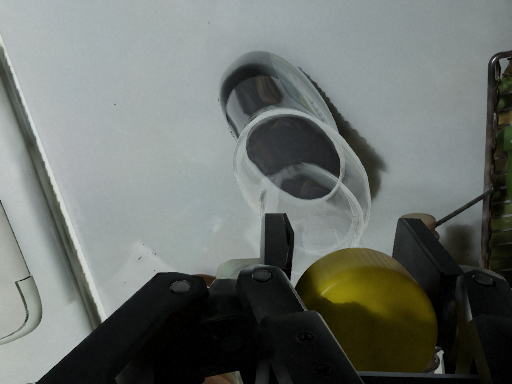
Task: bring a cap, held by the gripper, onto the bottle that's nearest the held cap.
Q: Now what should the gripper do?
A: Swing the cap's back end 4 deg to the left and 13 deg further from the camera, pivoting on its leading end. Shift the cap 5 mm to the left and 12 mm further from the camera. Then guide it straight on.
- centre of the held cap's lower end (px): (354, 309)
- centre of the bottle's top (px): (329, 285)
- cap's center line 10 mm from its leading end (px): (362, 325)
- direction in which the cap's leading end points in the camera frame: [-0.03, -0.18, 0.98]
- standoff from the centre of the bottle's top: 31 mm
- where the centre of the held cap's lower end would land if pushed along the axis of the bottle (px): (334, 252)
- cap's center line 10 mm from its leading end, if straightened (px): (362, 333)
